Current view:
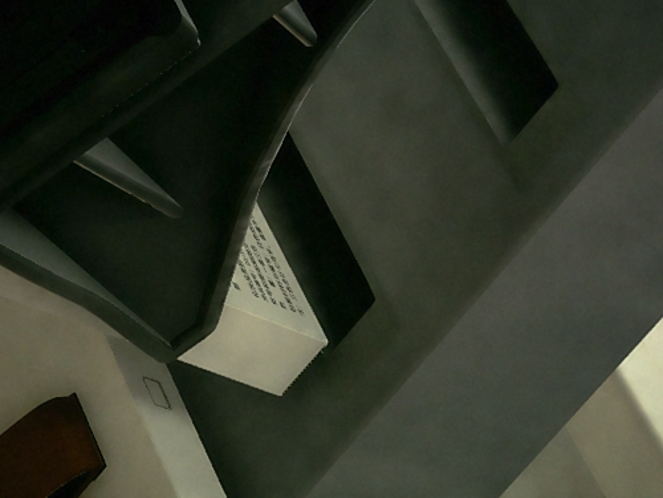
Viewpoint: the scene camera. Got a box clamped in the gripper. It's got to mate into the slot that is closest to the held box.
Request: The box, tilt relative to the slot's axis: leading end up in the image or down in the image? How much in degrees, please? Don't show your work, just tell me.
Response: 1° down
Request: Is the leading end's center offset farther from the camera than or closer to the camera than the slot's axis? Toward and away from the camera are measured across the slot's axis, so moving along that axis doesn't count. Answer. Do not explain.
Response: farther
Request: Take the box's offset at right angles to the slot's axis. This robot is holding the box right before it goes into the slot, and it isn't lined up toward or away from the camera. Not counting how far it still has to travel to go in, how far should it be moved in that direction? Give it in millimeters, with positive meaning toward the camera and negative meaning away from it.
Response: +3.2 mm
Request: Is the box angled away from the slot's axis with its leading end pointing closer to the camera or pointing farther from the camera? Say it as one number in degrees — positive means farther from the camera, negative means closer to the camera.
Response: 1
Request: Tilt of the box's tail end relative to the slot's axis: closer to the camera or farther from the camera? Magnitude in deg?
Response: 1° closer
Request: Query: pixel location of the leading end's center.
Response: [237, 235]
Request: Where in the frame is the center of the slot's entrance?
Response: [281, 194]
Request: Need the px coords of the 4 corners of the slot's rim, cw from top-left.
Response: [241, 42], [377, 299], [325, 359], [195, 100]
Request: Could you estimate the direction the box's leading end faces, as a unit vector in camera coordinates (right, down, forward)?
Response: [0.71, 0.30, 0.63]
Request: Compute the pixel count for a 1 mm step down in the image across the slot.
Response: 5.1
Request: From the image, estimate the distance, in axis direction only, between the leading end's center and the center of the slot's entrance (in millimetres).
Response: 4.1
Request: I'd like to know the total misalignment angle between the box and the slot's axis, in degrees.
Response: 2
